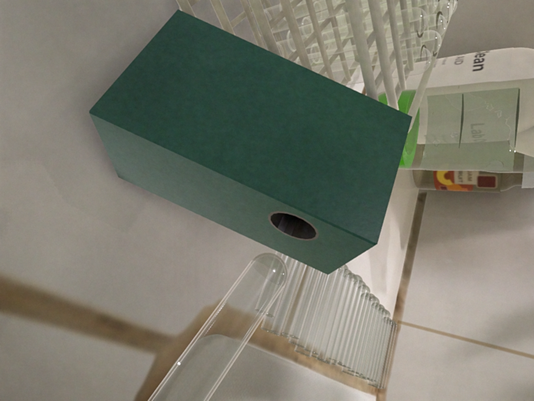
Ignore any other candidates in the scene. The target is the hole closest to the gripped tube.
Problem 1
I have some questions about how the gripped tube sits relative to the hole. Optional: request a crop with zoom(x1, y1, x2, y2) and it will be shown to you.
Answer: zoom(160, 151, 410, 401)
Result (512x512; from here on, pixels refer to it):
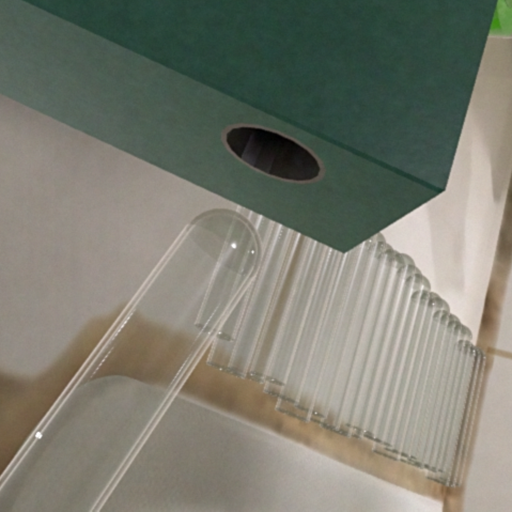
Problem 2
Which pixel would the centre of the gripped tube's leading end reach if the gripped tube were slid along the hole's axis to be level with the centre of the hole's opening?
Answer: (266, 163)
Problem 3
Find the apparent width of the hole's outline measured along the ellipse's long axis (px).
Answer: 100
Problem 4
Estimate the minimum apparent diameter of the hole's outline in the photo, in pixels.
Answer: 40
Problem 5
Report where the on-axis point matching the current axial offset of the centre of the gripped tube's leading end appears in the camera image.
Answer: (249, 210)
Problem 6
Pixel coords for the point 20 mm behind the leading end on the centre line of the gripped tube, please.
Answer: (155, 342)
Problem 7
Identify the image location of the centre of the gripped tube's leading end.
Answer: (243, 217)
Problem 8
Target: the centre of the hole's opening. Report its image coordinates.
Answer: (272, 154)
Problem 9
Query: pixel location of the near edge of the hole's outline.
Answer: (280, 134)
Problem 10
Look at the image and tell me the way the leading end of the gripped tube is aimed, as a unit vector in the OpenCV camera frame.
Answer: [0.57, -0.72, 0.41]
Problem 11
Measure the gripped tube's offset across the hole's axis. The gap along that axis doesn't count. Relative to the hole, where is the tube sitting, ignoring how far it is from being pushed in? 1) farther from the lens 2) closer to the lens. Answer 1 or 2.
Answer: 1
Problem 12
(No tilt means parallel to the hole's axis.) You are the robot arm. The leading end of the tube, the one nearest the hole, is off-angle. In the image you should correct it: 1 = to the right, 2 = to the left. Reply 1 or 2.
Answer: 2
